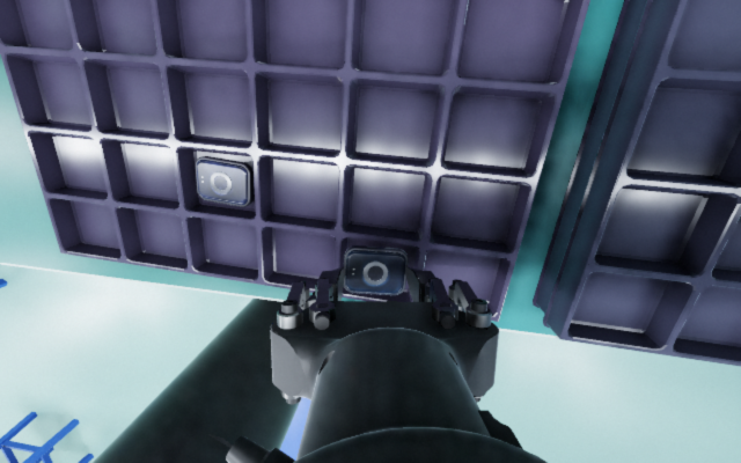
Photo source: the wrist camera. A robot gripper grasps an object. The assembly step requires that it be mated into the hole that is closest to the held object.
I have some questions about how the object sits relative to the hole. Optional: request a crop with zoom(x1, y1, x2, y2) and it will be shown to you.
zoom(280, 170, 450, 340)
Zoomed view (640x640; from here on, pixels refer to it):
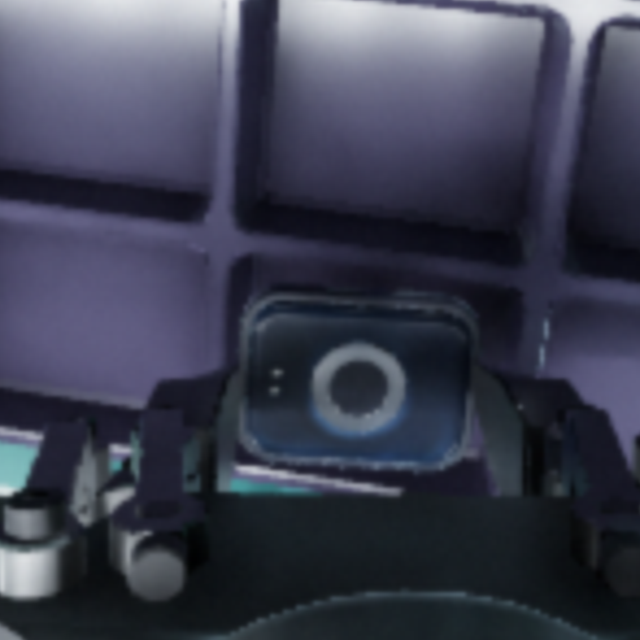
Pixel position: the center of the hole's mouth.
(365, 381)
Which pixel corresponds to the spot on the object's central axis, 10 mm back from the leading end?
(358, 387)
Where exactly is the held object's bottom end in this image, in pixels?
(356, 370)
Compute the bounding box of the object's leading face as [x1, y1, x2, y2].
[237, 281, 476, 457]
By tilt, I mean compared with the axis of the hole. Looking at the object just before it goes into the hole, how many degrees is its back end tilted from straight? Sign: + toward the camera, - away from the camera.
+8°
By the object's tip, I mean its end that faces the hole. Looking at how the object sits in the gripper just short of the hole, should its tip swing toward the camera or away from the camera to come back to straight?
Its tip should swing 8° toward the camera.
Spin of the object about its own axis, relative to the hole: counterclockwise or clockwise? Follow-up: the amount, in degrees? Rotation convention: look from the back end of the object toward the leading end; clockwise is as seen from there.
Counterclockwise, 1°
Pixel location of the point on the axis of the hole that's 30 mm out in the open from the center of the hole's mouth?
(347, 448)
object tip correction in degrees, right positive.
8
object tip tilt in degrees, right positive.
-8
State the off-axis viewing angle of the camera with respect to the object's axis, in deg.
20°
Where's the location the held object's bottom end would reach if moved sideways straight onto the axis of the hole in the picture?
(360, 401)
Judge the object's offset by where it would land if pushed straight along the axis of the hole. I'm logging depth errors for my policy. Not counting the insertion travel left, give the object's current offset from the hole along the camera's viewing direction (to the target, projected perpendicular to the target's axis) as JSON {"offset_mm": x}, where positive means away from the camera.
{"offset_mm": -7}
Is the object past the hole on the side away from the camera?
No
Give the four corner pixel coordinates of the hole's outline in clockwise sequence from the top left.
(227, 248), (531, 289), (496, 508), (215, 465)
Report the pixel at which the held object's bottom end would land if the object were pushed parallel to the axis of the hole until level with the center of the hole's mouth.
(362, 352)
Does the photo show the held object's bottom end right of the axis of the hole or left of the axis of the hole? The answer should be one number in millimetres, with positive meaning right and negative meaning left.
-3
